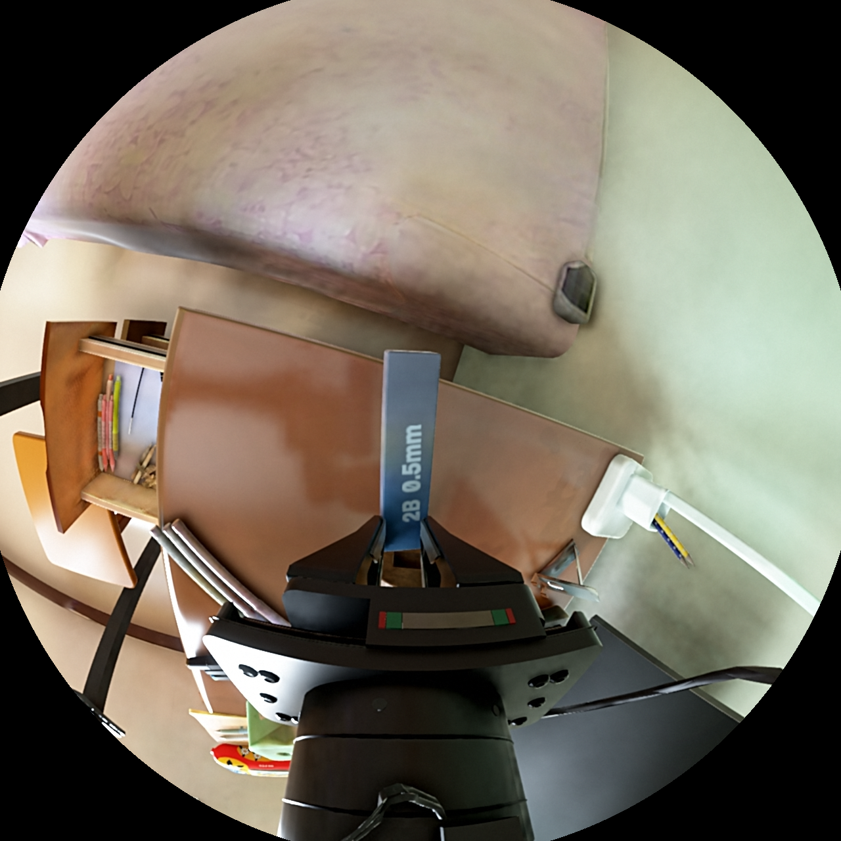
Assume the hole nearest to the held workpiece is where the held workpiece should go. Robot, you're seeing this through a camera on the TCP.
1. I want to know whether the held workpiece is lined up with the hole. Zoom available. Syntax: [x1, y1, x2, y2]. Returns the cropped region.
[280, 390, 510, 620]
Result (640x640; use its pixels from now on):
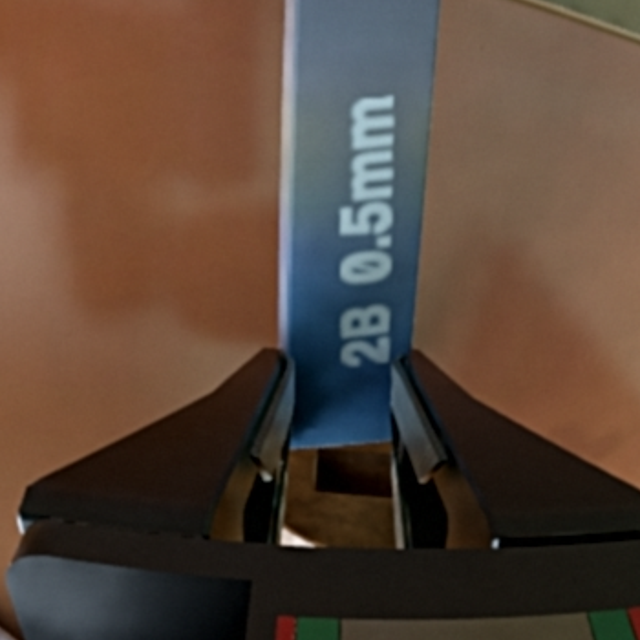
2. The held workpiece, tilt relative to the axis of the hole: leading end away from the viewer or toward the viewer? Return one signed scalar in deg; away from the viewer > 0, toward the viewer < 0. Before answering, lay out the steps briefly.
If it were straight, the held workpiece would be seen about 52° from end-on
It's seen about 51° from end-on
Its tail end leans 52 - 51 = 1° toward the viewer, so its leading end points away from the viewer
Answer: 1
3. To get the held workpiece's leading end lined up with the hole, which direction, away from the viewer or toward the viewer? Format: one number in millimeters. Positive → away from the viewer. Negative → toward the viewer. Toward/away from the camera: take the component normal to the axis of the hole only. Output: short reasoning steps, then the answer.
Leading end at (339, 424), hole at (369, 473)
Gap along the axis ≈ 16.4 mm
Pushed straight in, it lands at (336, 483)
Its miss has a component of 13.0 px toward the viewer
Scale that way ≈ 3.03 px/mm
Offset = 13.0 / 3.03 = 4.3 mm
Answer: 4.3
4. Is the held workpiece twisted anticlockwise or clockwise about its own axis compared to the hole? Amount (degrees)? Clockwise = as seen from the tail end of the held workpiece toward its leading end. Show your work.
Across its leading end, its midline runs from (282, 428) to (396, 419)
Matched to the hole, that would run from (282, 419) to (397, 428)
So it's rolled about 15° anticlockwise
Answer: Anticlockwise, 15°
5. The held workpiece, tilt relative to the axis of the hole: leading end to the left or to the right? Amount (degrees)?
Right, 1°
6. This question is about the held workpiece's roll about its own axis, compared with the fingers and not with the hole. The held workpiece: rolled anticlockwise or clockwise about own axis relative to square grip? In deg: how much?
Anticlockwise, 11°
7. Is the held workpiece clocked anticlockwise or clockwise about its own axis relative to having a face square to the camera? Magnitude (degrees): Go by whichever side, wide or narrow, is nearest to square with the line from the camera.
Anticlockwise, 11°
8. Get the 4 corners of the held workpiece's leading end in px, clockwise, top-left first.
(278, 406), (388, 399), (404, 441), (286, 450)
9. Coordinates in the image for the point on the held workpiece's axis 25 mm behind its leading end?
(344, 320)
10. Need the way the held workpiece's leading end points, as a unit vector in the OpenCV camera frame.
[-0.06, 0.96, 0.27]
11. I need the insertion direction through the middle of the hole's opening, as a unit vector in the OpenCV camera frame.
[-0.08, 0.96, 0.25]
